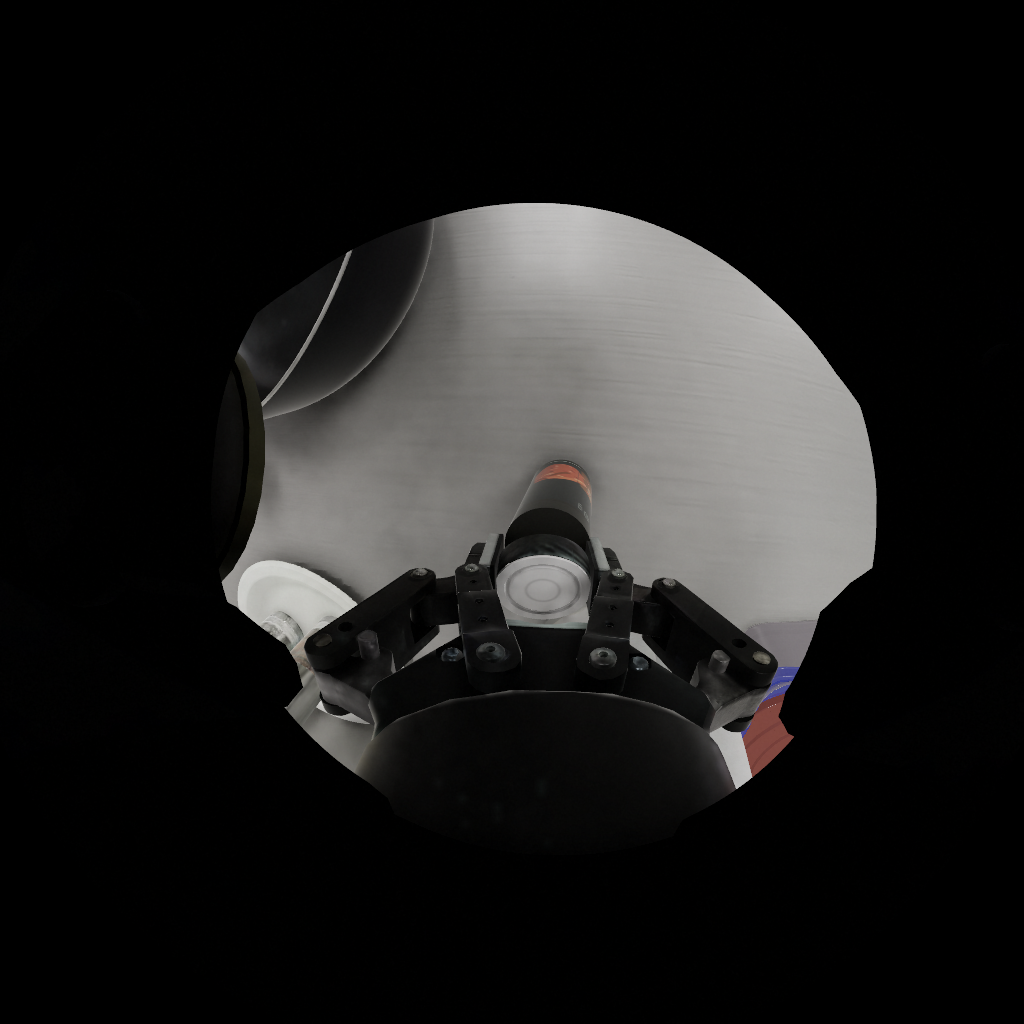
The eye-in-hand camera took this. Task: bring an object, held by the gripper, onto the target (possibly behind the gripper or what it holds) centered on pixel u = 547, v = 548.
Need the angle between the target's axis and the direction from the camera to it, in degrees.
28.0 degrees
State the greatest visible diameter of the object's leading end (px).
92 px
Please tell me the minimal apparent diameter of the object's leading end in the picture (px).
63 px
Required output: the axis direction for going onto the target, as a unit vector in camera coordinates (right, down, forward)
[0.19, -0.37, 0.91]
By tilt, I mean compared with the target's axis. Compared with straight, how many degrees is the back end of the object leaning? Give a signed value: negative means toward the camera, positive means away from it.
+14.8°
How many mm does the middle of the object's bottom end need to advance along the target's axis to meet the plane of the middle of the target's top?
12.2 mm
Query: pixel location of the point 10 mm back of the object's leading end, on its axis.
(542, 585)
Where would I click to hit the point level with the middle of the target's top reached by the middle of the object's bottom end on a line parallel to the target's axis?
(546, 555)
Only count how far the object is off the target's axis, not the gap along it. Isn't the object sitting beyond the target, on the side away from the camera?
Yes
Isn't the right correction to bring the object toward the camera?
Yes
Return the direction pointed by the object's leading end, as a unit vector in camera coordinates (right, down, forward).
[0.07, -0.62, 0.78]
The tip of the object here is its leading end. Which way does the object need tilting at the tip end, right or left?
Right
